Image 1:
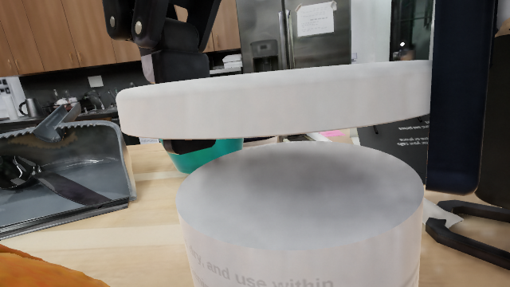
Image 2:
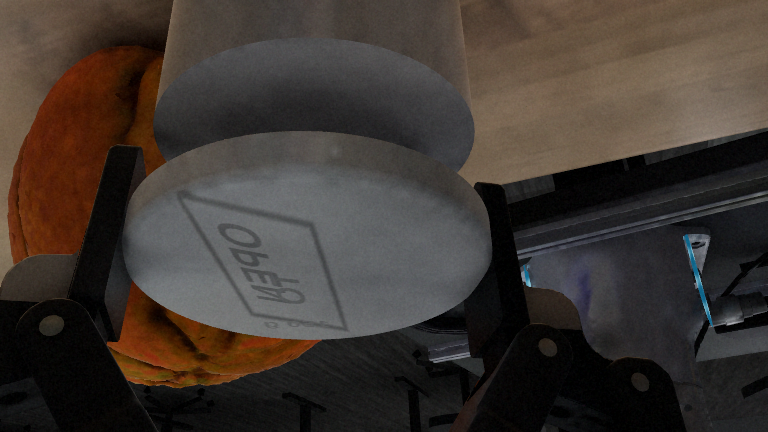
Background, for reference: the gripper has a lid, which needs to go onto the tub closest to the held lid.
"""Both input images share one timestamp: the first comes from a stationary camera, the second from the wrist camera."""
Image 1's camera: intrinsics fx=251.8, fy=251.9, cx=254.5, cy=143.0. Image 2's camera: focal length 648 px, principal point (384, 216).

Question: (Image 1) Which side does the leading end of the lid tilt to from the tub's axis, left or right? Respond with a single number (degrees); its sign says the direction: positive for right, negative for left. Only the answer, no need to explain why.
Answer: -1

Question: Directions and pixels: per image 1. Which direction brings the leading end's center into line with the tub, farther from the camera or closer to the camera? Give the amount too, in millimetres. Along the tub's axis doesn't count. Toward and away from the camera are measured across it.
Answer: 4.4 mm farther

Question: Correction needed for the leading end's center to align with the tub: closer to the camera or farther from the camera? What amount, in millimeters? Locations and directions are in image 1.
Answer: 4.4 mm farther

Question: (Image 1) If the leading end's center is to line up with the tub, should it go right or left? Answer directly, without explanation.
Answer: Right

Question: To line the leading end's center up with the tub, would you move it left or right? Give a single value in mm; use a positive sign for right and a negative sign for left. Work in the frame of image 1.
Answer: 3.2

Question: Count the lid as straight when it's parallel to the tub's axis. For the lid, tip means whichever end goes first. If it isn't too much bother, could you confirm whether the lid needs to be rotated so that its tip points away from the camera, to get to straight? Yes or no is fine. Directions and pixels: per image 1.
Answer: Yes

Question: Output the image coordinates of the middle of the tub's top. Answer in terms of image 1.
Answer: (289, 172)

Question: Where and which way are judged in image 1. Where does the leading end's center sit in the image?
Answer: (273, 110)

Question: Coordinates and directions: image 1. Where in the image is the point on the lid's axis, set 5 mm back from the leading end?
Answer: (272, 93)

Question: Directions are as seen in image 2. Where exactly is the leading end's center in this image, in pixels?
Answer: (312, 241)

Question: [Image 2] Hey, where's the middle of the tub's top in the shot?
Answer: (317, 148)

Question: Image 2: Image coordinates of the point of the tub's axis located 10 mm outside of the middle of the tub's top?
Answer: (317, 184)

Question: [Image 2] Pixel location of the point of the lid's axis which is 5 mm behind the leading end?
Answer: (312, 261)

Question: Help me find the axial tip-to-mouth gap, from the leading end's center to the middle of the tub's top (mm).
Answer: 21.7

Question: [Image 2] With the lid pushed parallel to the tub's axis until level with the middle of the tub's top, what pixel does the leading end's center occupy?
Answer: (314, 160)

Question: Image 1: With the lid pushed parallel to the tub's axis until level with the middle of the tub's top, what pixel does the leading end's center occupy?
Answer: (280, 179)

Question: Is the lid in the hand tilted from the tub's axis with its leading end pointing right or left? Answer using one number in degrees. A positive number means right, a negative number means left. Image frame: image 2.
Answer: 0
